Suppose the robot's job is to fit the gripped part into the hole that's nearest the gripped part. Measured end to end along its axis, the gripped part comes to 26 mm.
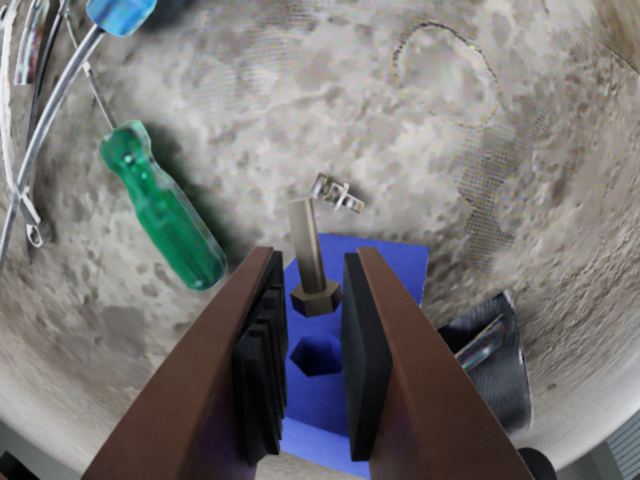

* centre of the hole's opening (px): (319, 354)
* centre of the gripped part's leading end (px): (318, 304)
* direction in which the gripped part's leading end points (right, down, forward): [0.16, 0.95, 0.27]
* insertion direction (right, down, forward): [0.08, 0.87, 0.48]
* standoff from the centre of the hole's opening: 22.4 mm
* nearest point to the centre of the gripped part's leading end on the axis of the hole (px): (312, 298)
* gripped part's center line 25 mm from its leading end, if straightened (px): (307, 210)
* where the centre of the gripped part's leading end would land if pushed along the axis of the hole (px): (324, 359)
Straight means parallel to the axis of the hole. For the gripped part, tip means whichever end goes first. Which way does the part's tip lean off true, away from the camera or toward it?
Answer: Toward
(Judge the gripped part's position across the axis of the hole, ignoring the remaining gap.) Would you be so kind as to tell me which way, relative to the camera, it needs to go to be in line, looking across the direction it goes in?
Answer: Away from the camera
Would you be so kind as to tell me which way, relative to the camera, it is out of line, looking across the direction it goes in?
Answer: Toward the camera
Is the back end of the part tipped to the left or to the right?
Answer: left
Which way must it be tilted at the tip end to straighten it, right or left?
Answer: left
